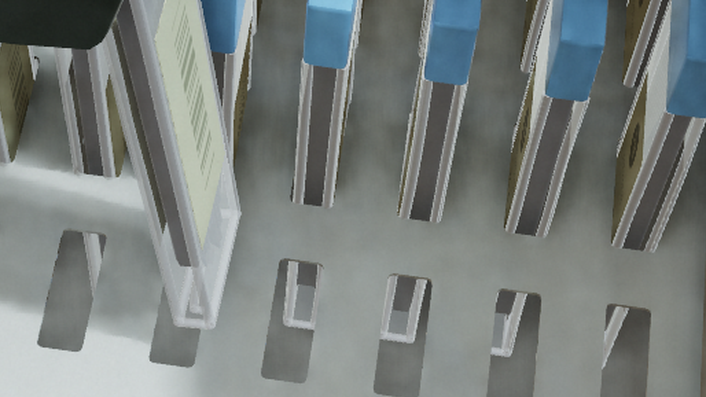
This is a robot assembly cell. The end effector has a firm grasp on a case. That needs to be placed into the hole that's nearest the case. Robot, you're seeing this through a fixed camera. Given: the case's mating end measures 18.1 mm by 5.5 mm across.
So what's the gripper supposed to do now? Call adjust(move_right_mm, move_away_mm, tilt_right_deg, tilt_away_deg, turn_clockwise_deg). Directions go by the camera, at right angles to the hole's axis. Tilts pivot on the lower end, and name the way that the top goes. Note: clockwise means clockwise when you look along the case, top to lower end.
adjust(-3.4, -1.9, 7, -4, -2)
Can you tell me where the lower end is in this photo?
(208,269)
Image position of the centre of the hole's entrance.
(182,304)
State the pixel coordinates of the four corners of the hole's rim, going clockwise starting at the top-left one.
(171,242), (216,248), (194,369), (146,362)
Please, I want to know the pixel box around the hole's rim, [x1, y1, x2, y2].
[146, 242, 216, 369]
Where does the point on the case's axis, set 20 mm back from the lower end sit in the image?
(186,170)
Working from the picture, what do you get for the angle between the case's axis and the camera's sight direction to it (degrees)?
35.7°
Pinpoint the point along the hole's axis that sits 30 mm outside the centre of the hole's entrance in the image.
(176,170)
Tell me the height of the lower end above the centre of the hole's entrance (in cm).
0.52 cm
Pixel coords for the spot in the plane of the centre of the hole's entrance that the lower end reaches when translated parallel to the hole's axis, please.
(208,290)
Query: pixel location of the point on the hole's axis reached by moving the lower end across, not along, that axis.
(181,283)
